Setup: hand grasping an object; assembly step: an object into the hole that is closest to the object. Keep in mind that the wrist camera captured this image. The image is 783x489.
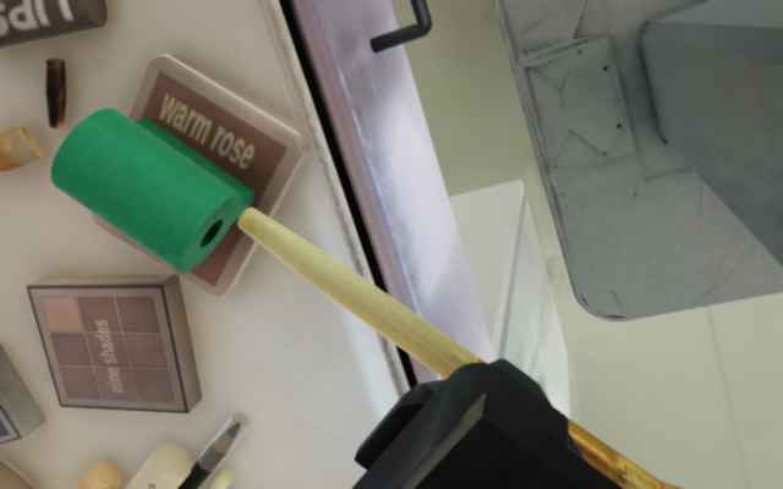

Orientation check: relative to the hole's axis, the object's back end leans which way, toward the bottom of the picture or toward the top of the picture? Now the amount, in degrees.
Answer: 0°

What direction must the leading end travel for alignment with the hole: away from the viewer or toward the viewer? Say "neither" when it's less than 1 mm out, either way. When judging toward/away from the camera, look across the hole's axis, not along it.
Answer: Away

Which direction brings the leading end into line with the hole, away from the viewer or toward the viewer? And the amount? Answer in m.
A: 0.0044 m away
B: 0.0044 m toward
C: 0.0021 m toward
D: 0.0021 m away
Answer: A

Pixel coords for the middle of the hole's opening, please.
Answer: x=211, y=233

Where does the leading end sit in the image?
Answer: x=242, y=215

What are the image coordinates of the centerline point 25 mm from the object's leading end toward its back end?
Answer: x=313, y=263

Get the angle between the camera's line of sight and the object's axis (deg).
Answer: 77°

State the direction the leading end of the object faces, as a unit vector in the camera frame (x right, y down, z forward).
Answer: [-0.83, -0.56, 0.00]

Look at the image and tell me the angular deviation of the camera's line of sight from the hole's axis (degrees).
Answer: 76°

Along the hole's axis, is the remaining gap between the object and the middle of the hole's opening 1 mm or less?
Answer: No

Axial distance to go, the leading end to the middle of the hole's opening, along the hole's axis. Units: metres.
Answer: 0.0053 m

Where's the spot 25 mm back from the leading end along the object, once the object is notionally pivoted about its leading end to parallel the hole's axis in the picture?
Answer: x=313, y=263
